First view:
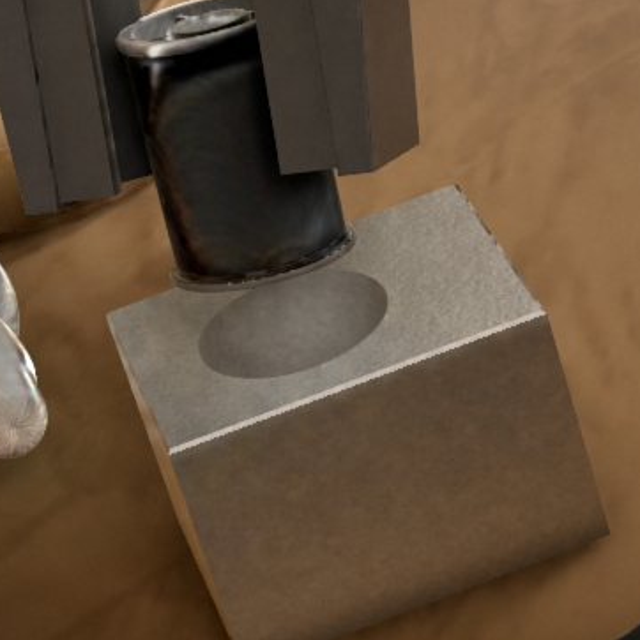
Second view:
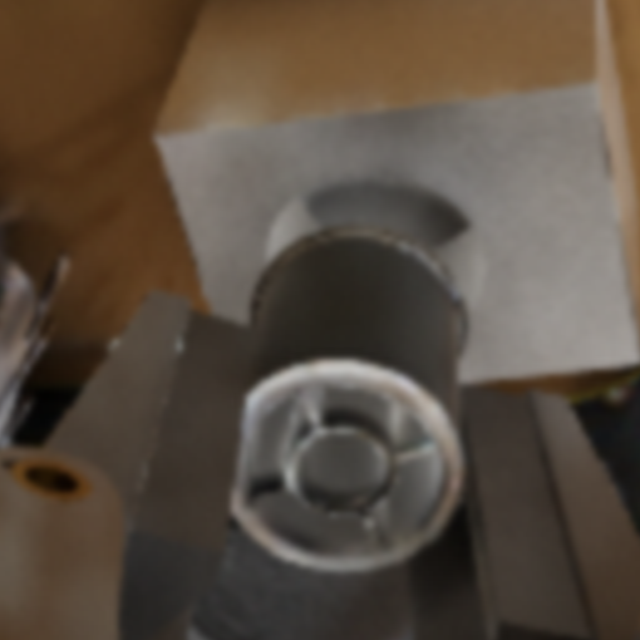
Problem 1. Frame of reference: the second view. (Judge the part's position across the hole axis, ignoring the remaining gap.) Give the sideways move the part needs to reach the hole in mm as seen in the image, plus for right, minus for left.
+1 mm
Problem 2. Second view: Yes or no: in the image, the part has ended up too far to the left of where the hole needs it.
Yes
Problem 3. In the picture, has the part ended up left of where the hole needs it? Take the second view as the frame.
Yes
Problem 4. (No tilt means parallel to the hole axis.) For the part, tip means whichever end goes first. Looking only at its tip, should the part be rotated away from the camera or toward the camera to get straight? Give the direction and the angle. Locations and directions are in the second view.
Toward the camera, 12°
